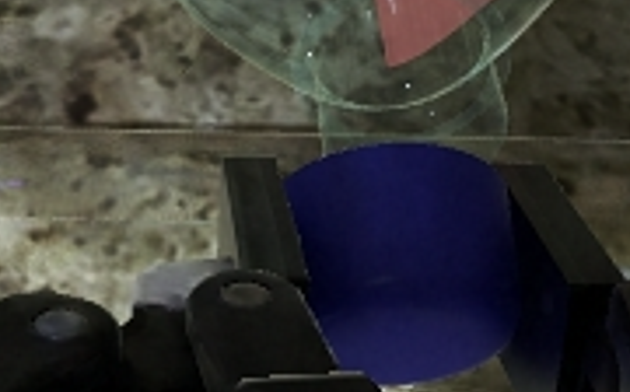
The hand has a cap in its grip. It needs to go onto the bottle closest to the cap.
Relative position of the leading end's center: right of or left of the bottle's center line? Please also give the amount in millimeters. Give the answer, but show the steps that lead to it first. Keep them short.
Leading end at [385, 206], bottle at [414, 133]
Gap along the axis ≈ 12.9 mm
Pushed straight on, it lands at [374, 138]
Its miss has a component of 40.2 px left
Scale that way ≈ 7.38 px/mm
Offset = 40.2 / 7.38 = 5.4 mm
=> Left, 5.4 mm
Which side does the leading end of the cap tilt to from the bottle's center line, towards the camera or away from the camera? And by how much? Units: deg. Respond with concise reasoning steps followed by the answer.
If it were straight, the cap would be seen about 47° from end-on
It's seen about 60° from end-on
Its tail end leans 60 - 47 = 13° away from the camera, so its leading end points towards the camera
=> Towards, 13 deg
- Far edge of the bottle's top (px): [424, 196]
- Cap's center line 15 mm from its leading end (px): [396, 310]
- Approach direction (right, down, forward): [-0.01, -0.71, 0.70]
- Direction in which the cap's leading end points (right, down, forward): [-0.01, -0.85, 0.53]
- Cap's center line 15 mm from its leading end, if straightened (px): [400, 295]
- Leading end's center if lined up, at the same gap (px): [427, 201]
